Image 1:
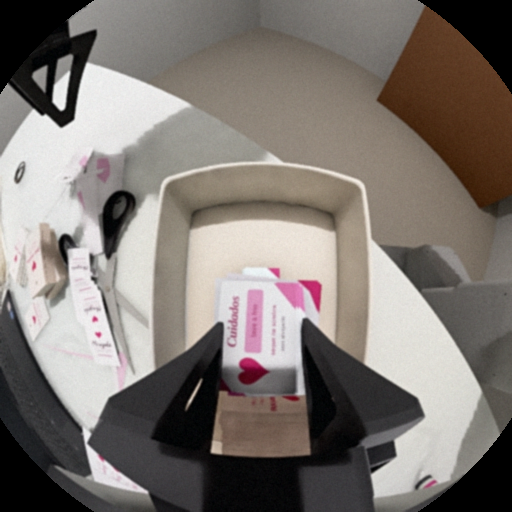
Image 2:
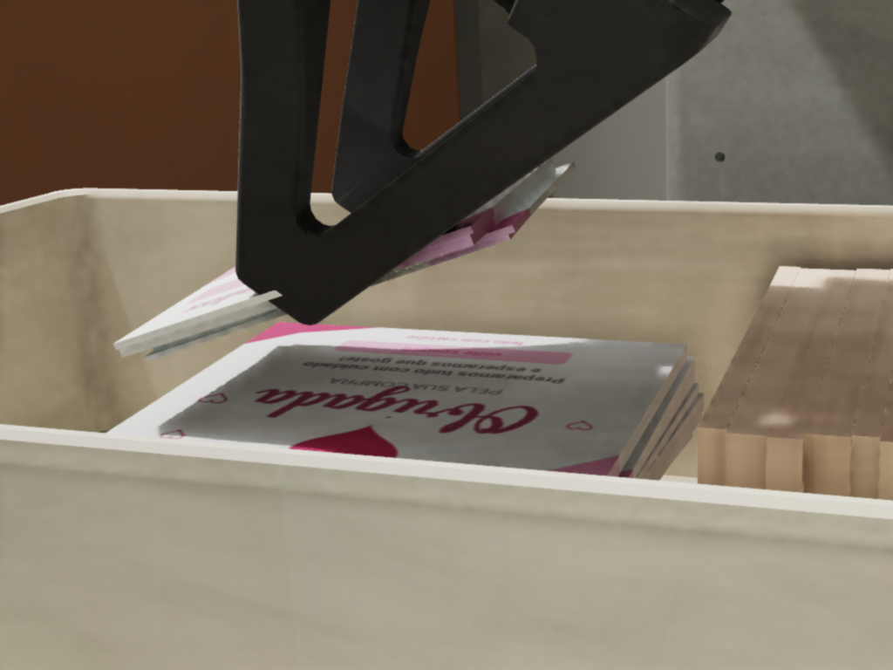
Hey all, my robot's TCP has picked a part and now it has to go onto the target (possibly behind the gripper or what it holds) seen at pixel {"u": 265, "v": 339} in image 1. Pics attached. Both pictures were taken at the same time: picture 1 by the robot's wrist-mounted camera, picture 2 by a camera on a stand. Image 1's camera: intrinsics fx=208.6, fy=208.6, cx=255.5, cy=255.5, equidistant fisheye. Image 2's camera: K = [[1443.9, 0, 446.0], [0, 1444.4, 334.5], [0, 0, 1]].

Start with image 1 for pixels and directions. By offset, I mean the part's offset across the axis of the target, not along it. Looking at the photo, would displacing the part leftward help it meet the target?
Yes

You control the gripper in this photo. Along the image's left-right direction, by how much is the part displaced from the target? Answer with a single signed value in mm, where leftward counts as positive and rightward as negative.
-1 mm

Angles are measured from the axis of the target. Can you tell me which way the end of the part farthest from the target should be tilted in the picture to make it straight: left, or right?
Right

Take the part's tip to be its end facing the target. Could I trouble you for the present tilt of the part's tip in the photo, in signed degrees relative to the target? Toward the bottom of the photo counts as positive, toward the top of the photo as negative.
+19°

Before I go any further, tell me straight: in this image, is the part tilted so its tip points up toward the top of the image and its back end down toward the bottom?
No

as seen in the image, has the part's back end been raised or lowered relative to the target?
it's been raised.

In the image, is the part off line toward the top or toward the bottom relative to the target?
Toward the top

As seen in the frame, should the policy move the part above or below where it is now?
Below

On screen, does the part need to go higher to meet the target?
No
